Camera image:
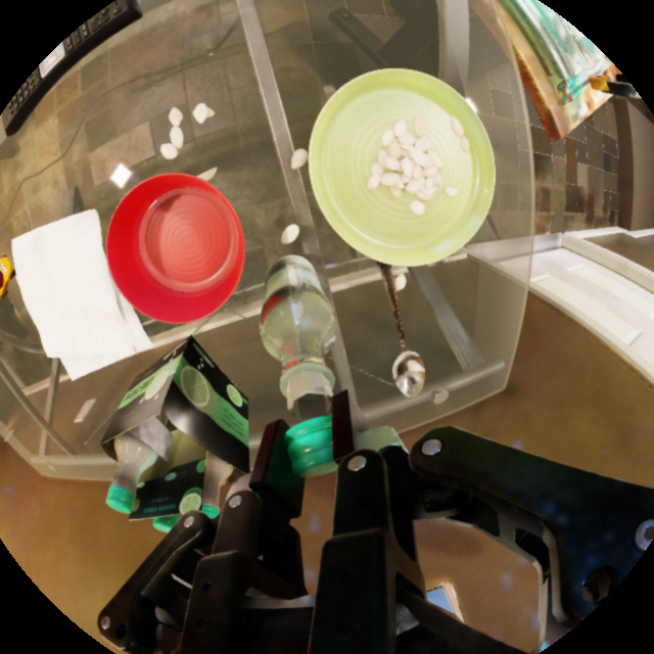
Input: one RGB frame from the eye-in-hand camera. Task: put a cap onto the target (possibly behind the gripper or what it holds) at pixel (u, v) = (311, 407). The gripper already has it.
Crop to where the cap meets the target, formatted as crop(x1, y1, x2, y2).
crop(240, 360, 370, 490)
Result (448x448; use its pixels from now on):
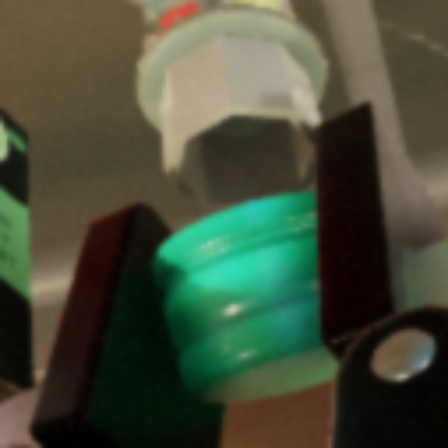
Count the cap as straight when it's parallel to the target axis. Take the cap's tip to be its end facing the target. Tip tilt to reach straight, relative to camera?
18.3° away from the camera.
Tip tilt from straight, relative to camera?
18.3° toward the camera.
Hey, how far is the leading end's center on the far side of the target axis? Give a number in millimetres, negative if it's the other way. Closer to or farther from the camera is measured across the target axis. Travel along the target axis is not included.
0
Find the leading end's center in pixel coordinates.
[259, 238]
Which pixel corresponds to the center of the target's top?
[246, 162]
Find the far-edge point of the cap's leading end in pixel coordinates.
[262, 271]
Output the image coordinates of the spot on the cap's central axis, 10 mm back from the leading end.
[284, 317]
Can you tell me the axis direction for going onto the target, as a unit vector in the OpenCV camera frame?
[-0.17, -0.50, 0.85]
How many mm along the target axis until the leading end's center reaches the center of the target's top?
12 mm
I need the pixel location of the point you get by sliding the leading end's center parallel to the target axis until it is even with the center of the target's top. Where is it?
[245, 162]
